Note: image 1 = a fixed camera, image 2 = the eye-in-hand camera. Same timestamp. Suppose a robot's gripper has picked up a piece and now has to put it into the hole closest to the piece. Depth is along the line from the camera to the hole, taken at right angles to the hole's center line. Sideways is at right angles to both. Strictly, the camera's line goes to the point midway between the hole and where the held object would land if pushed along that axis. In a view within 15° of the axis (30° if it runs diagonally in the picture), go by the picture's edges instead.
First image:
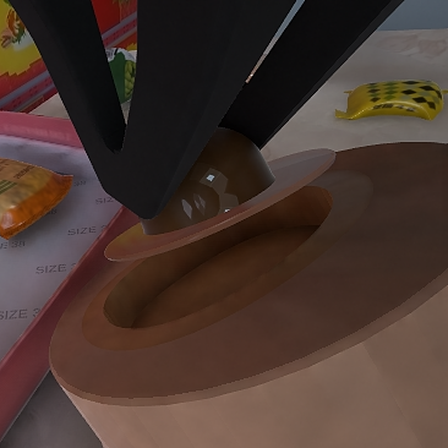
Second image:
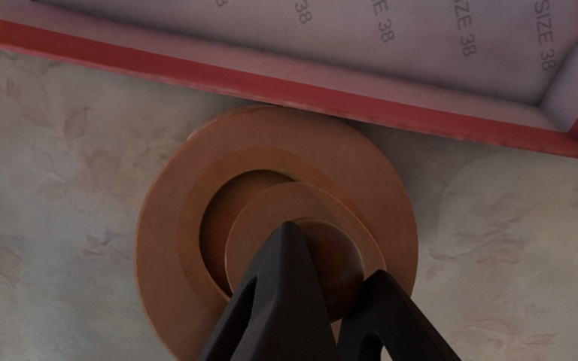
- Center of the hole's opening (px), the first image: [202, 252]
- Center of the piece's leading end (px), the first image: [207, 207]
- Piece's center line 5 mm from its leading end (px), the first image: [198, 187]
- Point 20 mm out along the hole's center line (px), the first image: [154, 176]
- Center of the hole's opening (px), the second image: [287, 249]
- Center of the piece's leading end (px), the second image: [312, 266]
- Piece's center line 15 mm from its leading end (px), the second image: [335, 279]
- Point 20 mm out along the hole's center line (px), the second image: [305, 257]
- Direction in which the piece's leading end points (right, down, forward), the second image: [-0.31, -0.01, 0.95]
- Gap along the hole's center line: 7.6 mm
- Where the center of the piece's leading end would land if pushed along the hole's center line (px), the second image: [304, 262]
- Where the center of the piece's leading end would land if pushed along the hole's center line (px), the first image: [224, 235]
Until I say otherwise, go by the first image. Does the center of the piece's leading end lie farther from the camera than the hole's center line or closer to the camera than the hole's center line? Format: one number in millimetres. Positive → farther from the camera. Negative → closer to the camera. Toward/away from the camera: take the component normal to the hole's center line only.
3.0
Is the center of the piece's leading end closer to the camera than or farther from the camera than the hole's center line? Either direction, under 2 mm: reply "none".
Farther
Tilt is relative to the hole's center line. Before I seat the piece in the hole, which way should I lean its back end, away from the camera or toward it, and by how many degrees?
Toward the camera, by 3.3 degrees.
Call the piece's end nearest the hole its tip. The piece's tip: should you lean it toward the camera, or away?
away
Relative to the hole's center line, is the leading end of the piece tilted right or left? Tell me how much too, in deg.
Left, 6.1°
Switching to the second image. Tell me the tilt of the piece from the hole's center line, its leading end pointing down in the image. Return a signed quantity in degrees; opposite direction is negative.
-1.2
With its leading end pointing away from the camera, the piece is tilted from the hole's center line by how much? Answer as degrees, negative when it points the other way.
-6.8
